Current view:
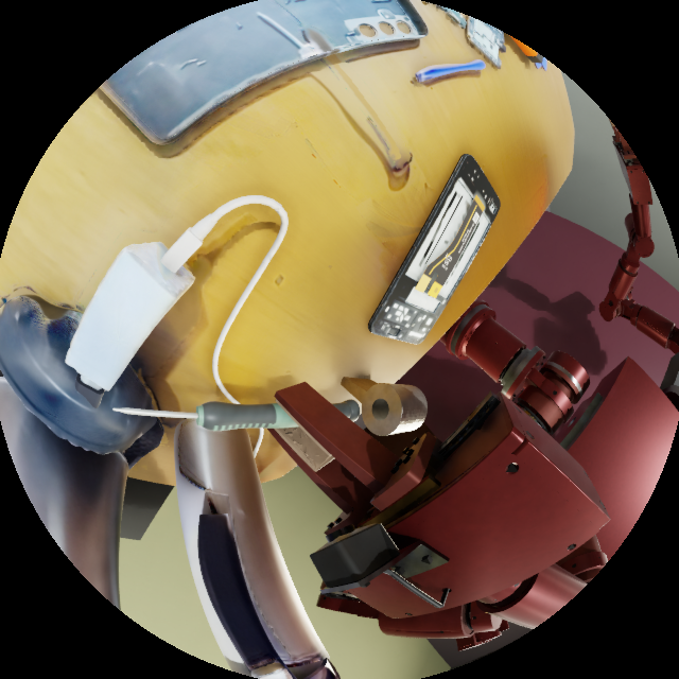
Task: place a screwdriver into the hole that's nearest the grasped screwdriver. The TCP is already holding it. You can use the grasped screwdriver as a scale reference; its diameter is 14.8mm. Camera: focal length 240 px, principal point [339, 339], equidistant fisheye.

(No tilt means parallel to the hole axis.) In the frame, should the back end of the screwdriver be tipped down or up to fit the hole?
up
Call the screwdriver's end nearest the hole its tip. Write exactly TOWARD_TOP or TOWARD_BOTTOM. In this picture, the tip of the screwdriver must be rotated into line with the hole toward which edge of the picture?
TOWARD_BOTTOM
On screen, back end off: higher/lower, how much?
Lower, 3°
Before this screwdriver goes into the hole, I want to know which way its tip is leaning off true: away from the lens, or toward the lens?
Away from the lens
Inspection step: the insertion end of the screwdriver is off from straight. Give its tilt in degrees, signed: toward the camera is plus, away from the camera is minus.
-3°
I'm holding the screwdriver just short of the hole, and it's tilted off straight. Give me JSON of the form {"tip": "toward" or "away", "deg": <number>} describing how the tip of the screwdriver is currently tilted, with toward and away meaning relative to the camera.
{"tip": "away", "deg": 3}
